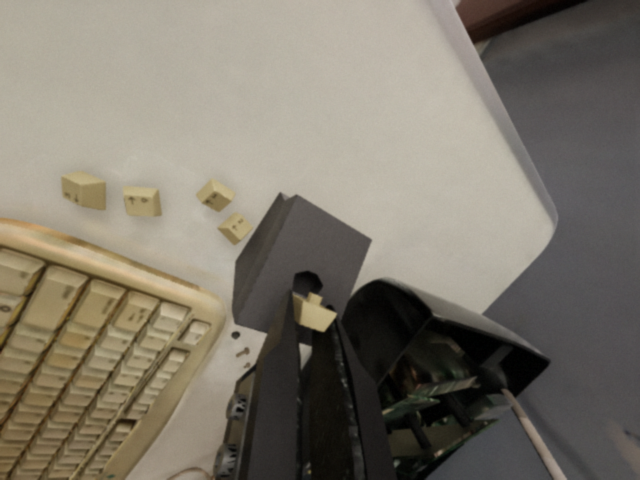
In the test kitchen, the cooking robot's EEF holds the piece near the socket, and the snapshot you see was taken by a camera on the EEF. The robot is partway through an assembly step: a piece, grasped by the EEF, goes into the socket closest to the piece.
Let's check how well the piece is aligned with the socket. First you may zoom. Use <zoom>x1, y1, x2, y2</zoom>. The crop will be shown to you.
<zoom>240, 240, 360, 360</zoom>
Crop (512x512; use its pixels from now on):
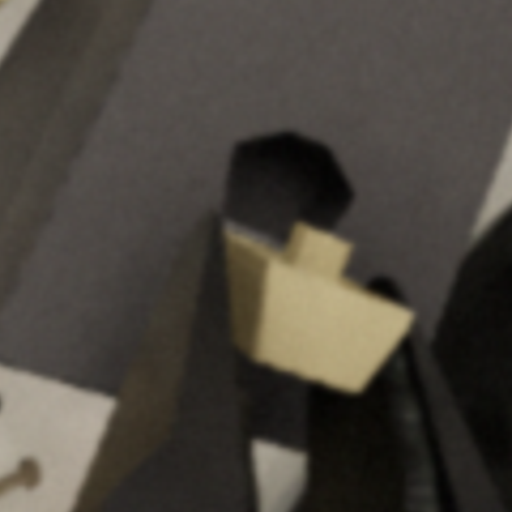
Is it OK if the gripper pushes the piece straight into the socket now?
Not yet. Shift the piece 7.8 mm right and 5.6 mm toward the top of the picture. Then slide it straight in.
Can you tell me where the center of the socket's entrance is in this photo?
(288, 190)
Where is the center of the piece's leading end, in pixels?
(269, 271)
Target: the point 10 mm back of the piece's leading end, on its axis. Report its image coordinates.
(306, 296)
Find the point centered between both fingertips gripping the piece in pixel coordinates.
(291, 248)
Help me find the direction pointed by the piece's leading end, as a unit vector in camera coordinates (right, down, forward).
[-0.44, 0.01, 0.90]
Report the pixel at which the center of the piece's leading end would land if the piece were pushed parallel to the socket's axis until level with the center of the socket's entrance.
(229, 241)
